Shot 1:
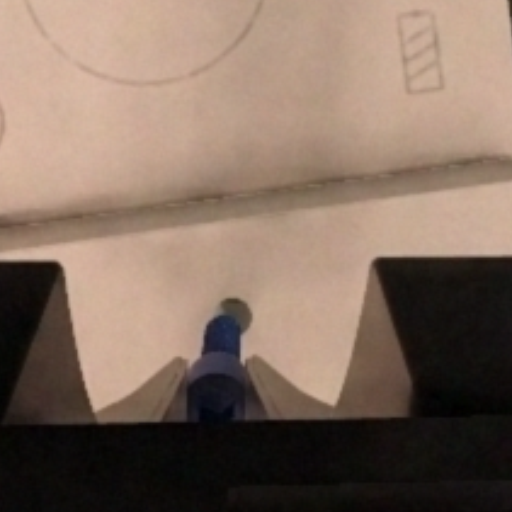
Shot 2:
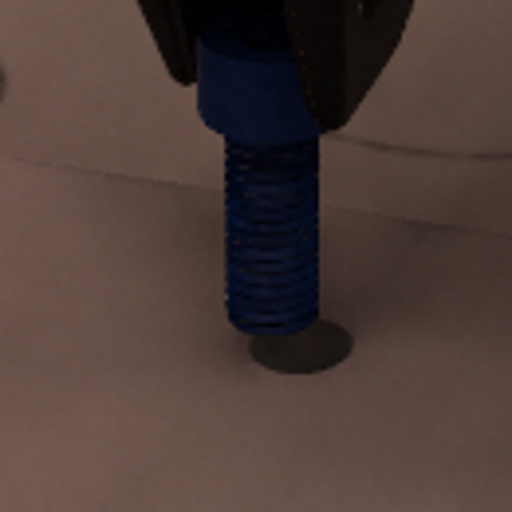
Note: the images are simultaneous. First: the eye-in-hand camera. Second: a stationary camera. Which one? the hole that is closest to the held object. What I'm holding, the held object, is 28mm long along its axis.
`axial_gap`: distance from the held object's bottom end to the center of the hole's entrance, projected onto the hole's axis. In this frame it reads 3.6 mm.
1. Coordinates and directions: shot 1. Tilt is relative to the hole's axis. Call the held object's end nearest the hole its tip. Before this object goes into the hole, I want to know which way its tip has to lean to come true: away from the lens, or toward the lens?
Toward the lens
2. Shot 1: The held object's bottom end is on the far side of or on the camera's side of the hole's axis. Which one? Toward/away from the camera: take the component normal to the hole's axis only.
far side
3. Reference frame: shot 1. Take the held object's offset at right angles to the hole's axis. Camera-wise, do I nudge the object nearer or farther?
nearer
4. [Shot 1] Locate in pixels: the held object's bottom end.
(222, 332)
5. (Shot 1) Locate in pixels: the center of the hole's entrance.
(232, 317)
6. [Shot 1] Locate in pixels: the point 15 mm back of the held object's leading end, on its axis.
(218, 368)
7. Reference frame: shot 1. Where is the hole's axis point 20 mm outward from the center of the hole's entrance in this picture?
(227, 372)
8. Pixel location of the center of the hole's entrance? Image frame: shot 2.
(301, 344)
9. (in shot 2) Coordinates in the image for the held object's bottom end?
(272, 313)
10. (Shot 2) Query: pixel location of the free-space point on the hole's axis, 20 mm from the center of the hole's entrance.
(289, 153)
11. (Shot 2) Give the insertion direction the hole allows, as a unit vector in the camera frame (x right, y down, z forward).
[0.06, 0.84, 0.54]
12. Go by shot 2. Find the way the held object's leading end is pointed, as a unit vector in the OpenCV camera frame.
[0.01, 0.88, 0.48]
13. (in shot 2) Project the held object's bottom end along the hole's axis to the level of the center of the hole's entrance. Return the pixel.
(274, 347)
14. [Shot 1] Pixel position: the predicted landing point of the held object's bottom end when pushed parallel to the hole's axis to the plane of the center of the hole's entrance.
(223, 323)
